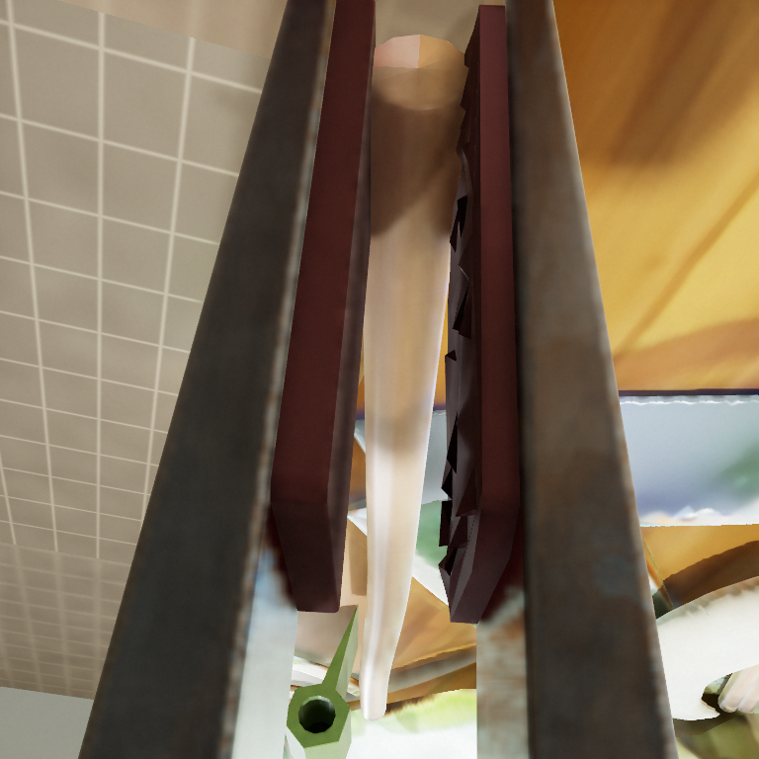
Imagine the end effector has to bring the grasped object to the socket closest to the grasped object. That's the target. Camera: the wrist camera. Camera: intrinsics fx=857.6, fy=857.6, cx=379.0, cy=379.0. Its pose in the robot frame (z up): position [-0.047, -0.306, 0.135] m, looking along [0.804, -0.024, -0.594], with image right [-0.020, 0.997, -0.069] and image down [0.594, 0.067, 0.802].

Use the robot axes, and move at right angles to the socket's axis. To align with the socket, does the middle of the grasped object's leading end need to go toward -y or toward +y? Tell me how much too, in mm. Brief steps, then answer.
Move to the right ≈ -21.1 mm, along [0.00, 1.00, -0.07]
Move toward the bottom of the picture ≈ -4.0 mm, along [0.00, 0.07, 1.00]
y: -21.1 × 1.0 + -4.0 × 0.07 = -21.4 mm
=> -y, 21.4 mm
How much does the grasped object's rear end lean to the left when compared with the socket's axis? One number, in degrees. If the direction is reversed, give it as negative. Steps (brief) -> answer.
Leading end at (373, 707)
50 mm back along its center line: (375, 677)
If it were straight, that would be at (375, 661)
The difference has a component of 0.4 px to the left
At about 3.26 px/mm, that's 0.4 / 3.26 = 0.1 mm
Its rear end leans asin(0.1 / 50) = 0° that way
=> 0
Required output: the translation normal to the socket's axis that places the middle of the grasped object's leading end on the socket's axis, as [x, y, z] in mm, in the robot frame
[0.0, -21.3, -2.5]
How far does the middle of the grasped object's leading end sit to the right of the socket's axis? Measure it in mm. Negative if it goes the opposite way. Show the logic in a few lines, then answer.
Leading end at (373, 707), socket at (316, 714)
Gap along the axis ≈ 23.4 mm
Pushed straight in, it lands at (372, 725)
Its miss has a component of 55.9 px to the right
Scale that way ≈ 2.64 px/mm
Offset = 55.9 / 2.64 = 21.2 mm
=> 21.2
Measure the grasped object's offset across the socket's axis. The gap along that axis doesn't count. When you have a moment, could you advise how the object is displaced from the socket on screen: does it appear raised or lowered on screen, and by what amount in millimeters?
Lowered, 4.0 mm
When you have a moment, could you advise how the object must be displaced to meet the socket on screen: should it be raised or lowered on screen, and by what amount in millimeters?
Raised, 4.0 mm
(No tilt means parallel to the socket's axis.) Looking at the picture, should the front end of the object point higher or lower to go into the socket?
lower
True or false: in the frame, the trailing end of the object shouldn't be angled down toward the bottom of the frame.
True
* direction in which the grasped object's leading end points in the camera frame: [-0.02, 0.51, 0.86]
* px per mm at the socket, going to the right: 2.6
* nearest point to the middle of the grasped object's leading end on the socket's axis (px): (314, 695)
